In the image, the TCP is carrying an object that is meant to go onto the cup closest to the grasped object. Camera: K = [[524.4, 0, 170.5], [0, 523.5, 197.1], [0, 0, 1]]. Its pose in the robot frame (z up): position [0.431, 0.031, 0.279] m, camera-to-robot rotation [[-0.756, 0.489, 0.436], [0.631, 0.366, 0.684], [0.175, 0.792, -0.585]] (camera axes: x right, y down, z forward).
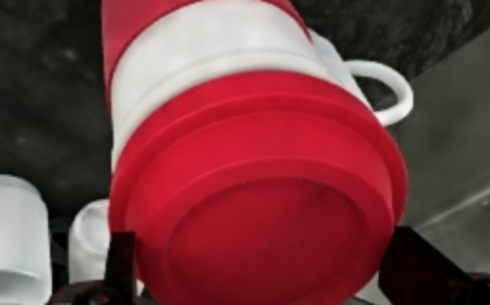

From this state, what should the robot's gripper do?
Tilt the object's back end 4° to the right and 14° away from the viewer, pivoting on its leading end. Move the object 1 mm to the left and 2 mm away from the viewer. Then slide it straight on.
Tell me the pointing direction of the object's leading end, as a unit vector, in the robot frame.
[0.03, 0.24, -0.97]
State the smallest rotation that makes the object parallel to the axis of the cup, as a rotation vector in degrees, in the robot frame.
[-14, 2, 0]
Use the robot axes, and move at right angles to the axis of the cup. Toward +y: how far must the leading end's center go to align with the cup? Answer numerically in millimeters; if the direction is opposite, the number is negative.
2
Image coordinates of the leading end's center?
[249, 193]
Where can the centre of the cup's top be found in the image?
[236, 163]
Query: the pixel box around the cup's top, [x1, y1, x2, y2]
[114, 65, 358, 232]
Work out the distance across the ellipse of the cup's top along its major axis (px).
252 px
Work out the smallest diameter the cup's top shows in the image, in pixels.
154 px
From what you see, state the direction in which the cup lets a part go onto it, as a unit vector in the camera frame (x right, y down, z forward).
[-0.17, -0.79, 0.58]
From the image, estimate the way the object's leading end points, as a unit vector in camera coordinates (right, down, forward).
[-0.04, -0.66, 0.75]
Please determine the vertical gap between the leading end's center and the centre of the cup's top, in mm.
16 mm
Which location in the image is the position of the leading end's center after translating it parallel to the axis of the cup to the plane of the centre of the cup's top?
[237, 158]
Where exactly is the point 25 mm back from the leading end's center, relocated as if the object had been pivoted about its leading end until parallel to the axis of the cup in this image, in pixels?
[270, 256]
